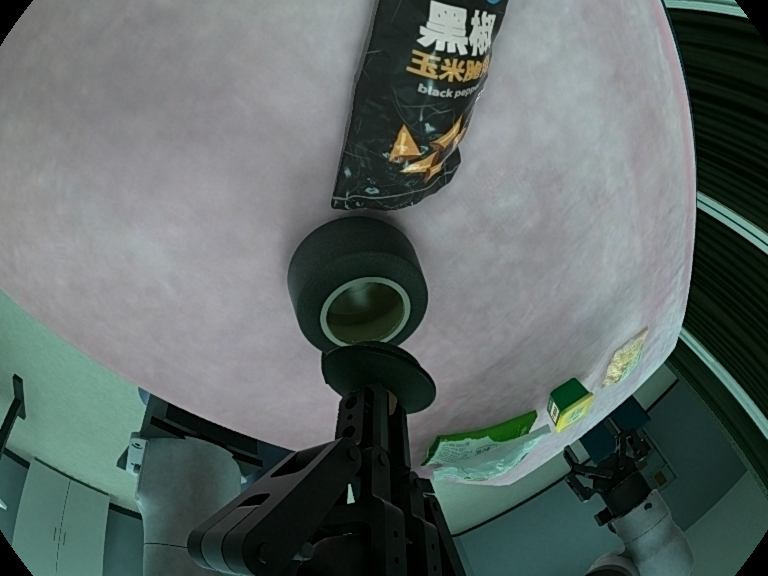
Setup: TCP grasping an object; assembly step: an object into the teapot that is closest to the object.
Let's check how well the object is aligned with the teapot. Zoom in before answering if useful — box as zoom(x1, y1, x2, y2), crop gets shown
zoom(240, 210, 450, 420)
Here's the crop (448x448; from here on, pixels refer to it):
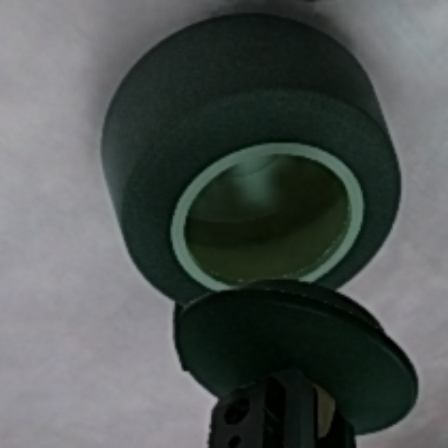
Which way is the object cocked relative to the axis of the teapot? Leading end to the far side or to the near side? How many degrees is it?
Near side, 1°
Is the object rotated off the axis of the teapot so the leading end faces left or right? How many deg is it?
Right, 30°
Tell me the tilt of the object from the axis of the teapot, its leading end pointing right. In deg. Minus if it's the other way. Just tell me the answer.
+30
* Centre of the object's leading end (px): (305, 333)
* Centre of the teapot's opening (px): (269, 227)
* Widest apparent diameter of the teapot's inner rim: 172 px
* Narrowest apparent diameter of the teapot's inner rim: 130 px
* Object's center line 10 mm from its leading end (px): (294, 366)
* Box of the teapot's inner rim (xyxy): [184, 154, 352, 288]
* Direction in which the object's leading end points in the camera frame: [0.25, -0.64, 0.73]
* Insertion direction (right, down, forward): [-0.25, -0.55, 0.79]
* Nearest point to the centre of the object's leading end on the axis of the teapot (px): (305, 332)
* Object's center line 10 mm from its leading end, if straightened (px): (315, 363)
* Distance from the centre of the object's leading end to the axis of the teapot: 0.1 mm
